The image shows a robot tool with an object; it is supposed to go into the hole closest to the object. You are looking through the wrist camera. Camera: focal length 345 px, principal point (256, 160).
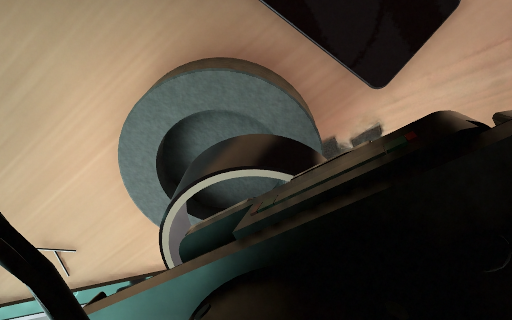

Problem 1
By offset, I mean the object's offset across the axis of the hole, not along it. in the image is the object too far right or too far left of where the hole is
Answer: too far right
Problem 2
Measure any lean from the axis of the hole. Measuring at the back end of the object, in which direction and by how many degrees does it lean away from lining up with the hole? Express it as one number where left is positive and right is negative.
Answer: +4°
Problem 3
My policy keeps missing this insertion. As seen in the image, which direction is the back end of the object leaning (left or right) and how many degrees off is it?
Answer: Left, 4 degrees
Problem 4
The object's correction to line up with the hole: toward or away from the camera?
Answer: Away
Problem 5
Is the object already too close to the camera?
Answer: Yes
